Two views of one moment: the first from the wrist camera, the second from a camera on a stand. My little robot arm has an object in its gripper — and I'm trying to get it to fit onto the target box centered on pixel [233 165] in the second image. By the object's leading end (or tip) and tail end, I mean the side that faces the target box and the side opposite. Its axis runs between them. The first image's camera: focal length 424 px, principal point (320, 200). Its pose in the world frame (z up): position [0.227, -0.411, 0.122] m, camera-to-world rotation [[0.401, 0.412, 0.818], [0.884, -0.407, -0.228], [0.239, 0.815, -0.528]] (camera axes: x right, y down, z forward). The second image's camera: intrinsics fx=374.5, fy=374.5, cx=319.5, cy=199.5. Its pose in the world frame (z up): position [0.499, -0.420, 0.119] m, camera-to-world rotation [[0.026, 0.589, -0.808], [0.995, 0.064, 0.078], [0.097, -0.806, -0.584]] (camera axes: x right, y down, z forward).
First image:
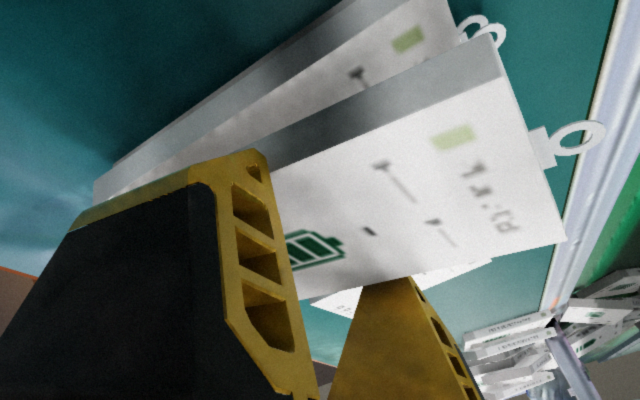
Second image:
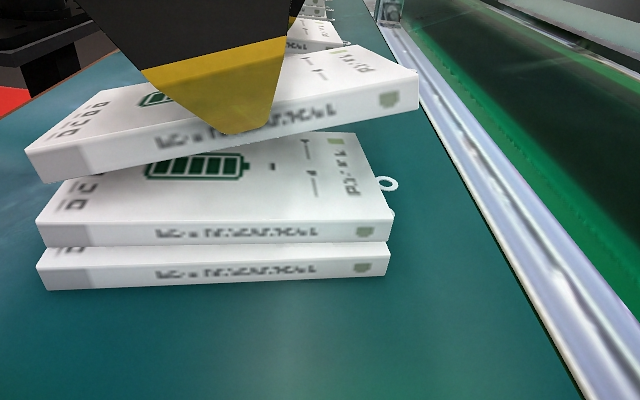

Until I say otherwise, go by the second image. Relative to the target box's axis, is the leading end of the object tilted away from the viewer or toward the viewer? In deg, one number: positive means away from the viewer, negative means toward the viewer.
-7

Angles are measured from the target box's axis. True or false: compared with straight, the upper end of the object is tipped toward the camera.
False

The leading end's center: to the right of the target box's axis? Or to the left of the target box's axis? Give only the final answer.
right

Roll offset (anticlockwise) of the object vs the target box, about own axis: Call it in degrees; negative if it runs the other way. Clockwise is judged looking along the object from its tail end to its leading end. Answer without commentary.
4

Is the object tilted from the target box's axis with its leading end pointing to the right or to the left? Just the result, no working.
right

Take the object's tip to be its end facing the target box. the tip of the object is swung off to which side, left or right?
right

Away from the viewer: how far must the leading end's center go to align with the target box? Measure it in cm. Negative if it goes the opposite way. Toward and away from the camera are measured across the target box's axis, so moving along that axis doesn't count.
-0.57
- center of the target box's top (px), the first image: (304, 168)
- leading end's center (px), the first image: (319, 210)
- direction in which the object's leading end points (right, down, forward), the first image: [0.01, -0.85, 0.53]
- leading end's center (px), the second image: (239, 113)
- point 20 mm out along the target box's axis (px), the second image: (231, 125)
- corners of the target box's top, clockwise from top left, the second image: (105, 124), (355, 132), (395, 219), (31, 221)
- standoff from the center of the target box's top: 2.32 cm
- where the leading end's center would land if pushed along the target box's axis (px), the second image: (241, 159)
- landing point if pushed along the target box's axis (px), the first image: (303, 157)

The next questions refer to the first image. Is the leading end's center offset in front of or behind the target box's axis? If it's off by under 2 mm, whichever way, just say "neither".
in front
